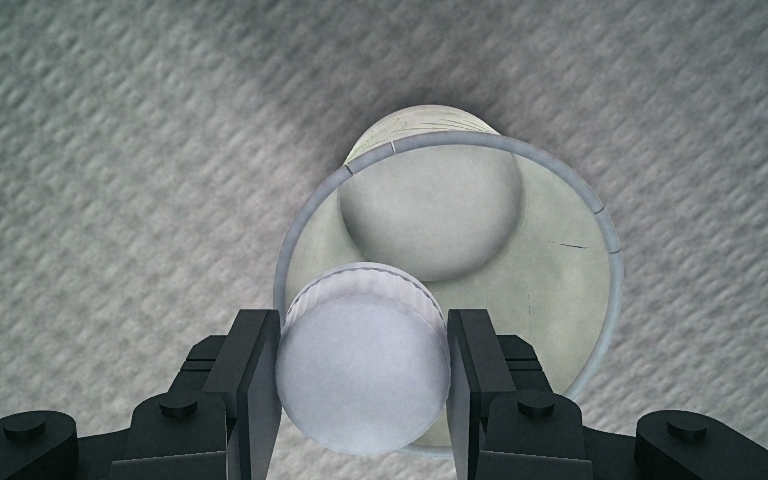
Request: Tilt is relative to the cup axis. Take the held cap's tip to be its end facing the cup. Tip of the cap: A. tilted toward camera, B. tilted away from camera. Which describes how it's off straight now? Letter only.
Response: B
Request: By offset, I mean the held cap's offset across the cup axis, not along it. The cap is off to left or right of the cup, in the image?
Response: Left
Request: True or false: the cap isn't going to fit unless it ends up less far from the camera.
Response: True
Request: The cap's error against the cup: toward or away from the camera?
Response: Away
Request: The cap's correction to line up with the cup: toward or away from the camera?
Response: Toward
